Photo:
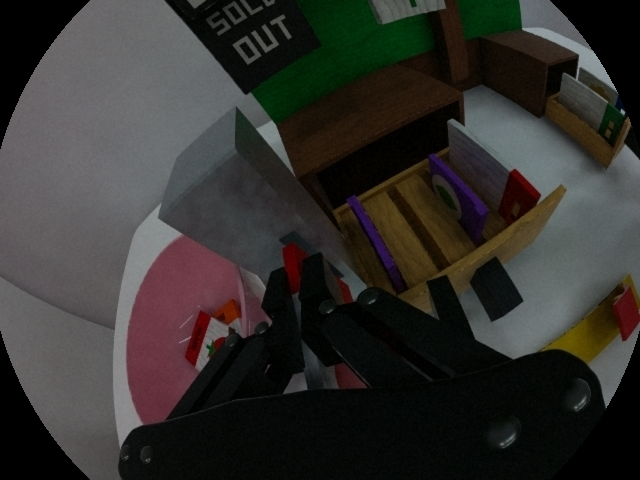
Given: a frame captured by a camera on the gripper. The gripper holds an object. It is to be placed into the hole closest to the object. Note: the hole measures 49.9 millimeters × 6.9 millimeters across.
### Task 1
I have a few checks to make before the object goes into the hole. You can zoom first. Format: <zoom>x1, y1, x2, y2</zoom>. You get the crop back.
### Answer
<zoom>200, 200, 440, 440</zoom>
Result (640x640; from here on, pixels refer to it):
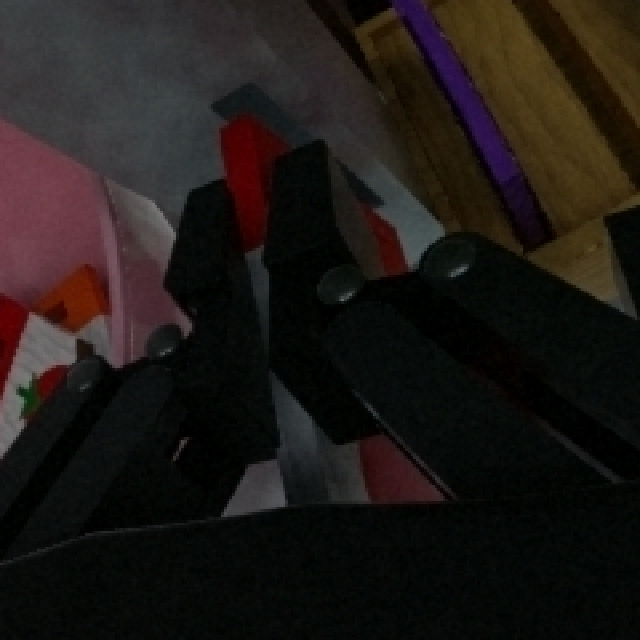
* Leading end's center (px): (322, 187)
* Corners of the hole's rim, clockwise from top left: (207, 106), (251, 80), (387, 203), (356, 219)
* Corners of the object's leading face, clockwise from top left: (217, 128), (247, 111), (396, 227), (373, 238)
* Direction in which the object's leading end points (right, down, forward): [-0.22, -0.75, 0.62]
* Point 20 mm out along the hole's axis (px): (354, 276)
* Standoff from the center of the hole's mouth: 3.5 mm
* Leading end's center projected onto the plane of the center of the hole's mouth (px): (316, 169)
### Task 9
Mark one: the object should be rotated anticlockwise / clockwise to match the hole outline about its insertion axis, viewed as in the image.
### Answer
clockwise
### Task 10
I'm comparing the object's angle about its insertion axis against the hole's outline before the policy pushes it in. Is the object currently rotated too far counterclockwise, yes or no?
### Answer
Yes.
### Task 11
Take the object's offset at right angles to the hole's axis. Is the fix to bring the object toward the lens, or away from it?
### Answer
Toward the lens, 1.6 mm.
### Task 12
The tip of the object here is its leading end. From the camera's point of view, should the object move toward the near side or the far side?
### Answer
Toward the near side.
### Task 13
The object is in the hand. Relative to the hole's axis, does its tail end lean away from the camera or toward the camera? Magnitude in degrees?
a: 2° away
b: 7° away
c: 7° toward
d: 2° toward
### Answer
d
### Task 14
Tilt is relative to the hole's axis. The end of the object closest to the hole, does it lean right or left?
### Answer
It leans right.
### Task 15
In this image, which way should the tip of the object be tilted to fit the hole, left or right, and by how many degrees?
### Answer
Left, 4 degrees
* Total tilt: 5°
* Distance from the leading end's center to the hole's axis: 1.6 mm
